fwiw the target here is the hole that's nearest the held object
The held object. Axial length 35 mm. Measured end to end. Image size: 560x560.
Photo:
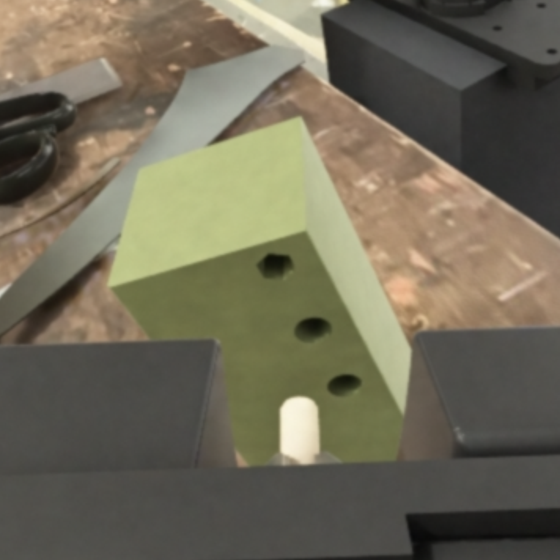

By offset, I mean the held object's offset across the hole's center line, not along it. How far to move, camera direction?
4.5 mm toward the camera.
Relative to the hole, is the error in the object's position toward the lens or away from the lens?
Away from the lens
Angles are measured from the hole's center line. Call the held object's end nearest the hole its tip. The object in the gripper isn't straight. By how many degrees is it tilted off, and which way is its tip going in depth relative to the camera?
12.5°, tip toward the camera
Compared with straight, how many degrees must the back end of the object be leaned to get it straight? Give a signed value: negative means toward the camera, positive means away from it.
-12.5°
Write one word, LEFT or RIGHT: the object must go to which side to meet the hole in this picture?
RIGHT
